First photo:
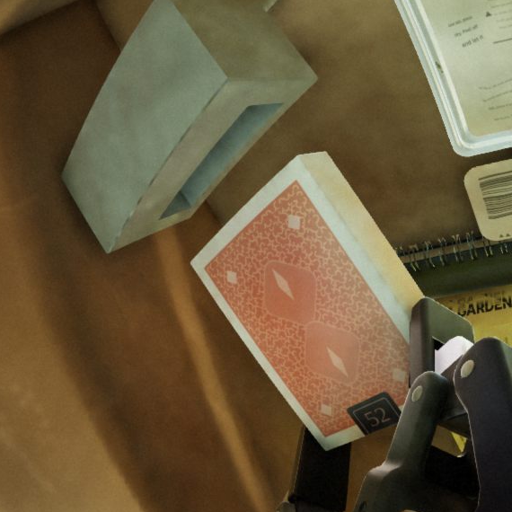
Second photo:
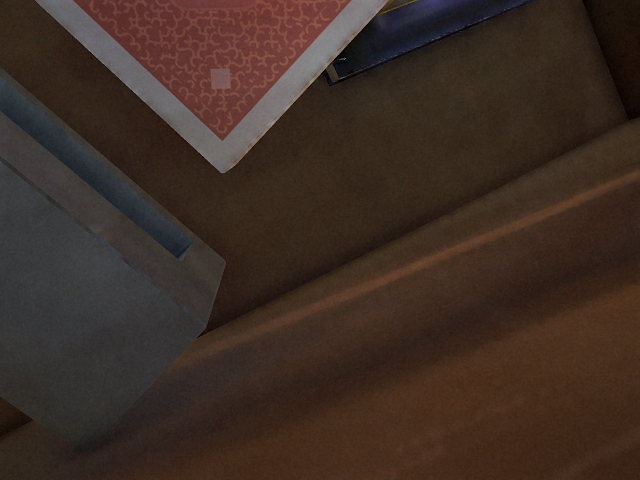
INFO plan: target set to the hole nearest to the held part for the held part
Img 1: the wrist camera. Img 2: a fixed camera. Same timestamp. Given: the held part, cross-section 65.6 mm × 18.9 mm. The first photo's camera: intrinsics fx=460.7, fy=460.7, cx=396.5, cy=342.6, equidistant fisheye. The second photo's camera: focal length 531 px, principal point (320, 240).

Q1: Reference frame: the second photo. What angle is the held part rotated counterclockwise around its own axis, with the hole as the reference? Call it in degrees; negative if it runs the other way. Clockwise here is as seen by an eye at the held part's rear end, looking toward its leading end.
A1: -3
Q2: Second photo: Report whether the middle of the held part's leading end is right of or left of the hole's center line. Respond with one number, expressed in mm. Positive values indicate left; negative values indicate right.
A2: 6
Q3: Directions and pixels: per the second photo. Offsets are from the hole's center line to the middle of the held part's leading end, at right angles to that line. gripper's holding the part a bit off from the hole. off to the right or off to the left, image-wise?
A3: to the left
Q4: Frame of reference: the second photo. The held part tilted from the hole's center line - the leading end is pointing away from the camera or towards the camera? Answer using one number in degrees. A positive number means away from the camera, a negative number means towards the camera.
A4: 2
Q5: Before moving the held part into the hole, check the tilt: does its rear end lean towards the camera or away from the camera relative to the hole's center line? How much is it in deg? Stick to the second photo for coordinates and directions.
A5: Towards, 2°
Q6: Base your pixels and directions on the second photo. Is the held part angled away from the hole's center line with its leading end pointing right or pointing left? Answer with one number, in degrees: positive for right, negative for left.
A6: 0
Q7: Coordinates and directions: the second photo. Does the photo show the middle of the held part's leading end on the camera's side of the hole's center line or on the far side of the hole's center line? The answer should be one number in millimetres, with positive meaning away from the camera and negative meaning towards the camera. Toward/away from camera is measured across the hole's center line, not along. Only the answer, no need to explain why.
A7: -3
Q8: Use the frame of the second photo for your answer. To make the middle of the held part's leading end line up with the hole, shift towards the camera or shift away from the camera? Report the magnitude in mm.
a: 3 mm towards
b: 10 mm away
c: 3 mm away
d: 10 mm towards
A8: c
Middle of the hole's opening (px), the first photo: (214, 163)
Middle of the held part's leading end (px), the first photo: (251, 208)
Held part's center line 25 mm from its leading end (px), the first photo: (289, 264)
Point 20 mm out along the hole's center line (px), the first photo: (242, 204)
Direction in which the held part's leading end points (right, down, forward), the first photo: [-0.55, -0.81, -0.19]
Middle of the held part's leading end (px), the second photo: (126, 76)
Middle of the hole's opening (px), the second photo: (86, 165)
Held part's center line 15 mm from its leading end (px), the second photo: (167, 29)
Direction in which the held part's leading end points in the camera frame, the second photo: [-0.70, 0.70, 0.15]
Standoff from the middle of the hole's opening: 25 mm
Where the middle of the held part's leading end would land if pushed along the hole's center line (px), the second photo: (62, 151)
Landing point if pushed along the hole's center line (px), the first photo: (214, 156)
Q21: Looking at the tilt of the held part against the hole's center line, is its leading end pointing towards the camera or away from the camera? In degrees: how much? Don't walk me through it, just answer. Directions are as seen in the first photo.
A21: Away, 1°
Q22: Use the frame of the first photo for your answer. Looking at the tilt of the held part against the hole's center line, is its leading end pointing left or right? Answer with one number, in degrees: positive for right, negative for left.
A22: 1
